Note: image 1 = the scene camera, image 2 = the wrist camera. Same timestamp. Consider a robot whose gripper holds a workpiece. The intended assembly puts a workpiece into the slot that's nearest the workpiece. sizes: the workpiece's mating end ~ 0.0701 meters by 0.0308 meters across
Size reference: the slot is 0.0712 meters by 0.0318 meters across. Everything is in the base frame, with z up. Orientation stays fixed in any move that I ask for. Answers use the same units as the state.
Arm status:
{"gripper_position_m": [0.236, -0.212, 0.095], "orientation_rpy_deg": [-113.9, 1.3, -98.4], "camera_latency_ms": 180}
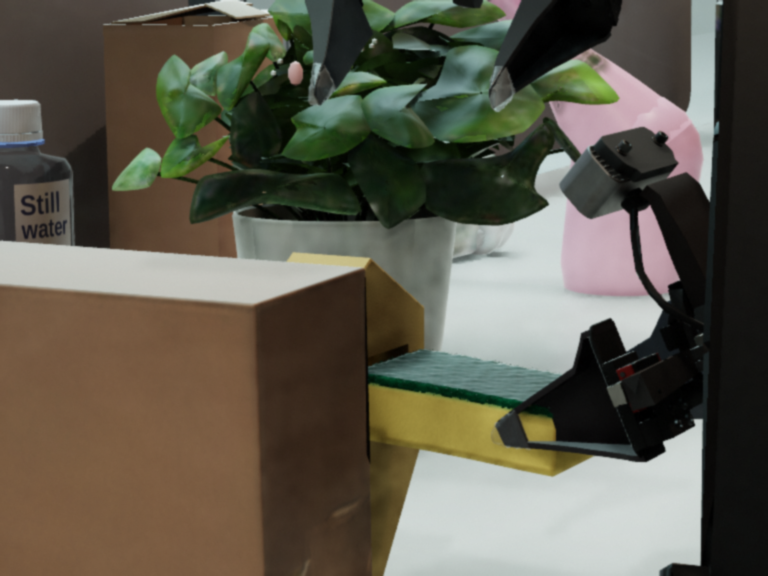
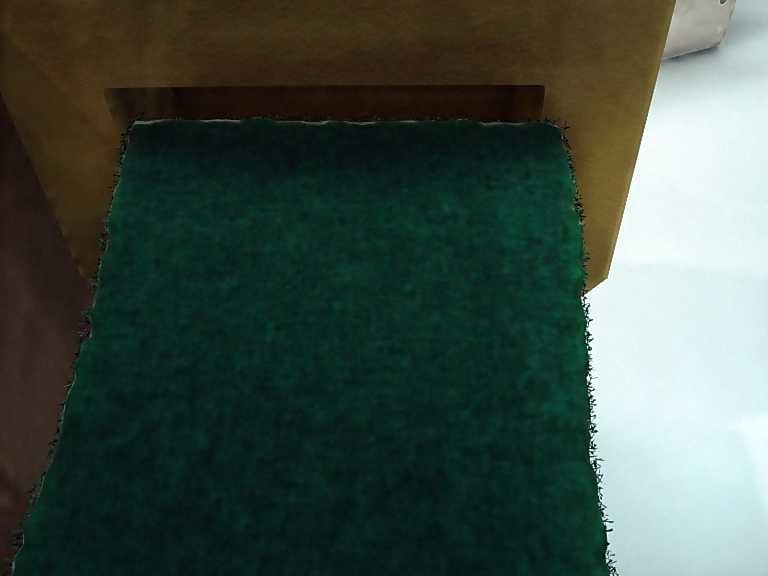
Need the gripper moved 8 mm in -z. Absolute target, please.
[0.236, -0.212, 0.087]
